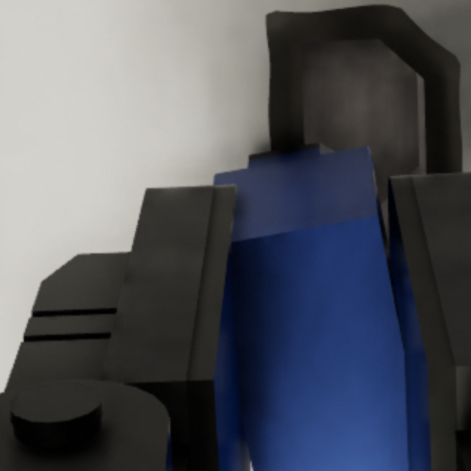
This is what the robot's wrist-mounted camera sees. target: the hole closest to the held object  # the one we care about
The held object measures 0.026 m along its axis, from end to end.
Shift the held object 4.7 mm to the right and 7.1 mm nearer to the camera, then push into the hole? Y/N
Yes. It's already straight, so go ahead.

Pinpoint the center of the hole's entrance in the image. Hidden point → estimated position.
(365, 150)

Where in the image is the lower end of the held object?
(315, 240)

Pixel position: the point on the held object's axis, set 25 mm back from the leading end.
(319, 362)

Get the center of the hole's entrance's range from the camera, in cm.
16.9 cm

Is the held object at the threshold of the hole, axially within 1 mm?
Yes

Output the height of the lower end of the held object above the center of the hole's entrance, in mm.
0.7 mm
